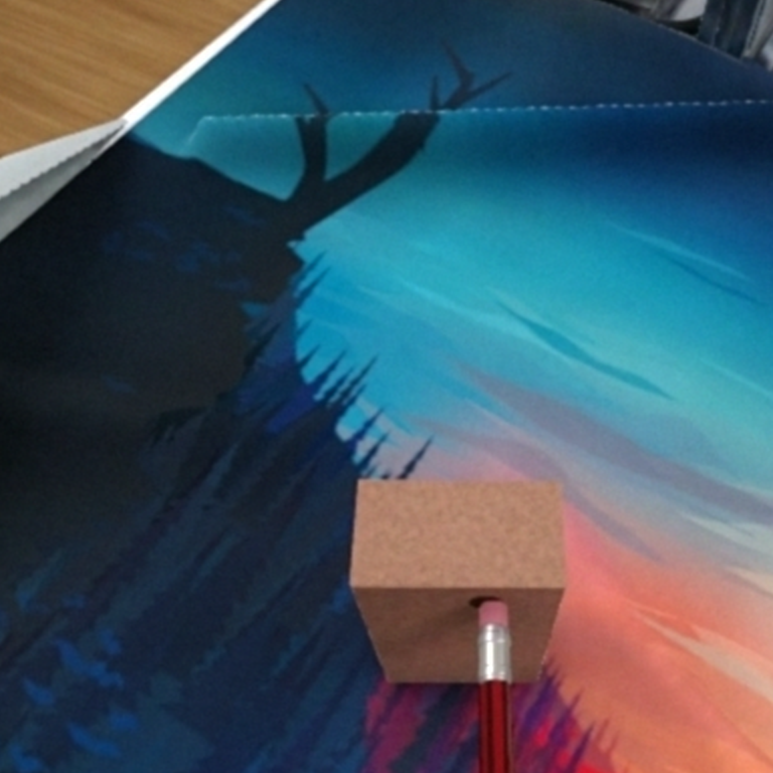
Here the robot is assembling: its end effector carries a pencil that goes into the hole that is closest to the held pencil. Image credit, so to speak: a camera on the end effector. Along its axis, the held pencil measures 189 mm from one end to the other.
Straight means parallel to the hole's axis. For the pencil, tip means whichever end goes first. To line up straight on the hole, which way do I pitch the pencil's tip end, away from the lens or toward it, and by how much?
Toward the lens, 7°
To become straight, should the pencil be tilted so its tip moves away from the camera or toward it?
It should be tilted so its tip moves toward the camera.
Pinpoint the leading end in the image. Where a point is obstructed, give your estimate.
(493, 605)
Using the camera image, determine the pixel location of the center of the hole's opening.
(485, 602)
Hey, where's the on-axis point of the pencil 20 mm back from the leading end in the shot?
(495, 677)
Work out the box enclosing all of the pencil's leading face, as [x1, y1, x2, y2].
[479, 599, 507, 612]
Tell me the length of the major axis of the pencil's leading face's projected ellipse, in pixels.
27 px
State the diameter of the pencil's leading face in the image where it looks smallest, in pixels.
13 px
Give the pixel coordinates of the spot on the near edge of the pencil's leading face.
(493, 599)
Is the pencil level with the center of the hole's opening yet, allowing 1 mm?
yes
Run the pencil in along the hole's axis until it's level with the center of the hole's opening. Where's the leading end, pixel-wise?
(493, 603)
